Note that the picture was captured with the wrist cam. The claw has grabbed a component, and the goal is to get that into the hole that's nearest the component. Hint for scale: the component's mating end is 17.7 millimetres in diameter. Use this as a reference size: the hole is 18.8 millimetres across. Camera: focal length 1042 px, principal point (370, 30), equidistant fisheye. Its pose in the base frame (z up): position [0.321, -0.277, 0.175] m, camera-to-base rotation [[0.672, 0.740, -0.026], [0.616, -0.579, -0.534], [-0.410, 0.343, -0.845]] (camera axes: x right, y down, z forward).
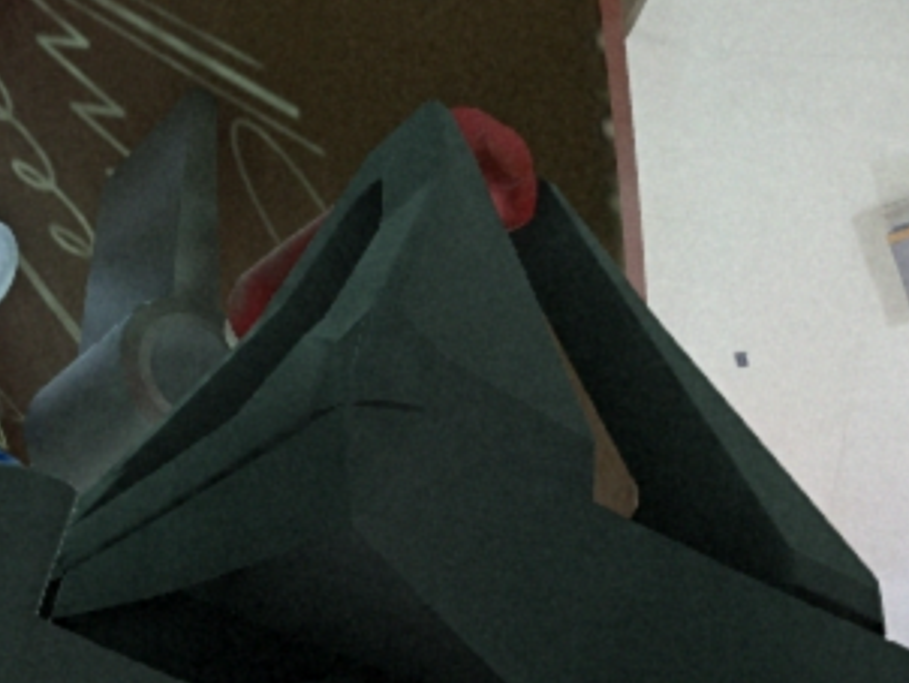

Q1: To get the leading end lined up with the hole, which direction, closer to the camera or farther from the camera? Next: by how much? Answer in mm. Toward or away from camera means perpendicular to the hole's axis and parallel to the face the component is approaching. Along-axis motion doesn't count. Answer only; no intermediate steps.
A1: Closer, 3.7 mm
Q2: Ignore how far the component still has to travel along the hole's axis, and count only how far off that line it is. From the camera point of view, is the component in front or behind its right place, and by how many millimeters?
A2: Behind, 3.7 mm
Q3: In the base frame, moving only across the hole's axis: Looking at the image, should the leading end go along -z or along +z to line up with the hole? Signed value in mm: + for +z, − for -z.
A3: 3.7
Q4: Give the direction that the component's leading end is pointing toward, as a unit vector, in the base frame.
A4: [-0.01, -1.00, -0.05]
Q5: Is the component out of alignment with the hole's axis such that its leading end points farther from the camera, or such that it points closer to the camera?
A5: Farther
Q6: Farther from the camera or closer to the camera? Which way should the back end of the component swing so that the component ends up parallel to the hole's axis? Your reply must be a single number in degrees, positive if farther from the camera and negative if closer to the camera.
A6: 3
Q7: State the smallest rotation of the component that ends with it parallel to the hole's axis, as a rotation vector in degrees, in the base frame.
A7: [-3, 0, 1]
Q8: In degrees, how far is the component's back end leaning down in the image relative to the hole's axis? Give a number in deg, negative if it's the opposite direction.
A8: 1
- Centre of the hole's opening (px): (195, 371)
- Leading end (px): (244, 335)
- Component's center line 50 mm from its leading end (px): (426, 209)
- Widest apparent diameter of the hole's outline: 104 px
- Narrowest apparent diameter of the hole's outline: 80 px
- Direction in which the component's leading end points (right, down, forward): [-0.60, 0.55, 0.58]
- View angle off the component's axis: 39°
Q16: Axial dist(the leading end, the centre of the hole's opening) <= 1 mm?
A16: No
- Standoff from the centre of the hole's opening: 12.7 mm
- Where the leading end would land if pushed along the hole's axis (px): (207, 361)
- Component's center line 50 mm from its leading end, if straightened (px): (431, 198)
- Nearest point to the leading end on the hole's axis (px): (232, 345)
